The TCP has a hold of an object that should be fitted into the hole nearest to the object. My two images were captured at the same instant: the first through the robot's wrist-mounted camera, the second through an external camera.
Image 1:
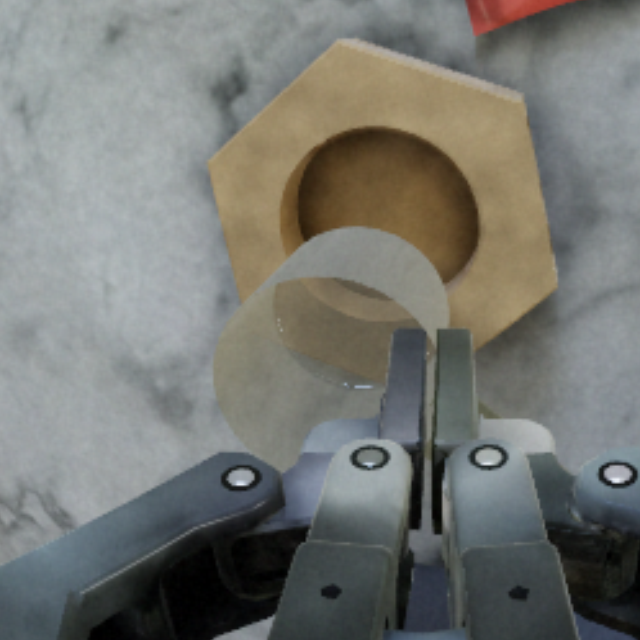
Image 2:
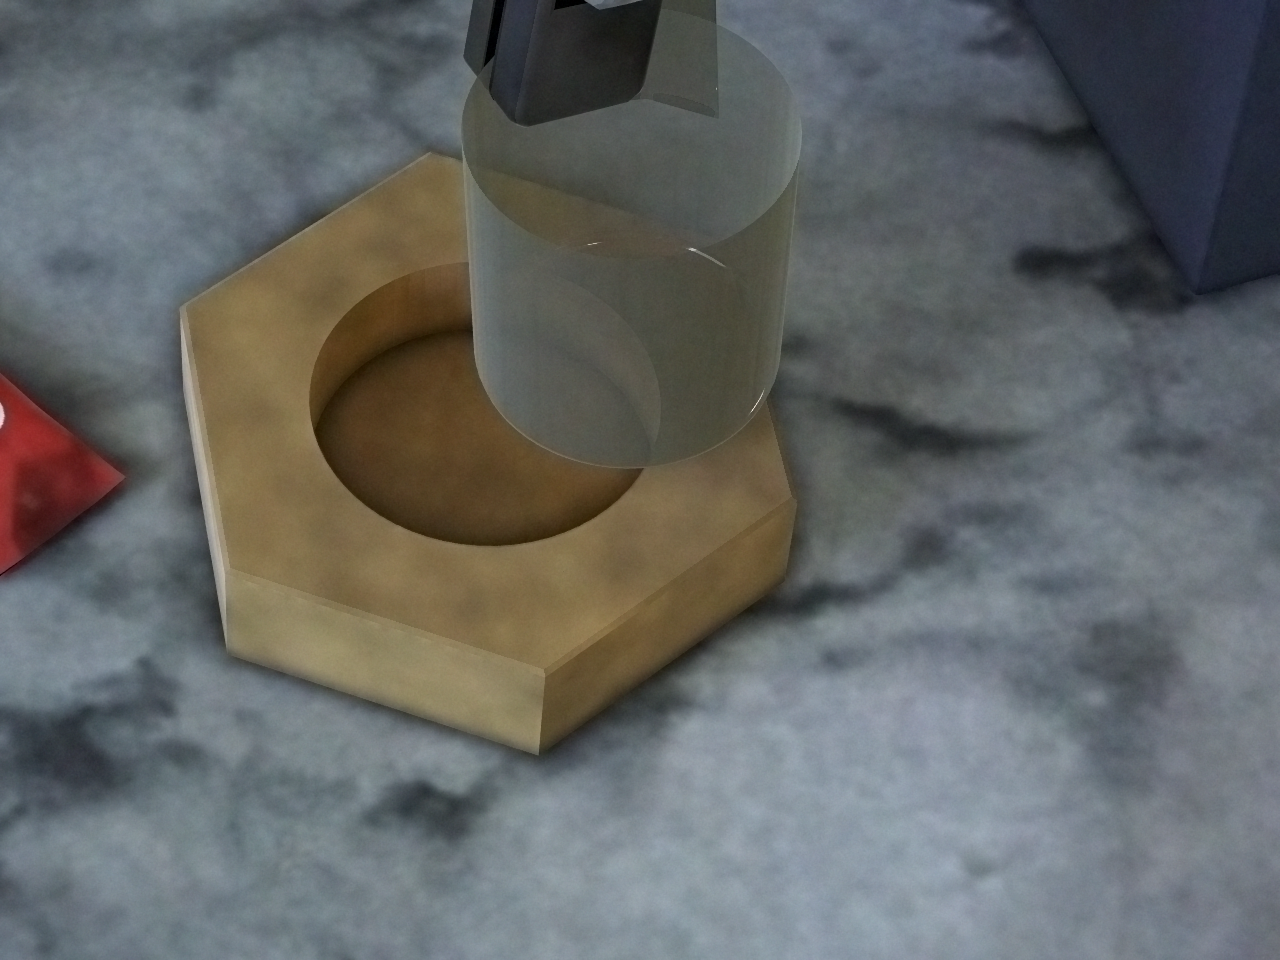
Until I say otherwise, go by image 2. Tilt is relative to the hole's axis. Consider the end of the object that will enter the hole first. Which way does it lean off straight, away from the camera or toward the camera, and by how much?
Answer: Toward the camera, 2°
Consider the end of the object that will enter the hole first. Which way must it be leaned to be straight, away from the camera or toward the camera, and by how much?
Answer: Away from the camera, 2°
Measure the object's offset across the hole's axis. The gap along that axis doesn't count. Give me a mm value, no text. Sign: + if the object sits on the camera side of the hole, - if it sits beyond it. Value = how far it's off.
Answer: -8
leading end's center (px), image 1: (360, 309)
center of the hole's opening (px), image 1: (377, 226)
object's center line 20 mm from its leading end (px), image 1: (348, 337)
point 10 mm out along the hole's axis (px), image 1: (369, 237)
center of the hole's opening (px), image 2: (485, 400)
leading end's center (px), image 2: (627, 354)
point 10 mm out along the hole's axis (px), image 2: (487, 358)
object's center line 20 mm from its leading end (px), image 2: (628, 263)
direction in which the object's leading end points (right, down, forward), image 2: [-0.01, 0.61, 0.79]
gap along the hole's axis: 3 mm
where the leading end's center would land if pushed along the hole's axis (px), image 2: (625, 366)
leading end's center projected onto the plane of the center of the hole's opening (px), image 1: (362, 305)
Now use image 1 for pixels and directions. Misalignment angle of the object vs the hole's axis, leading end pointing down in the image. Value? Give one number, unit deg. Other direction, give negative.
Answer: 1
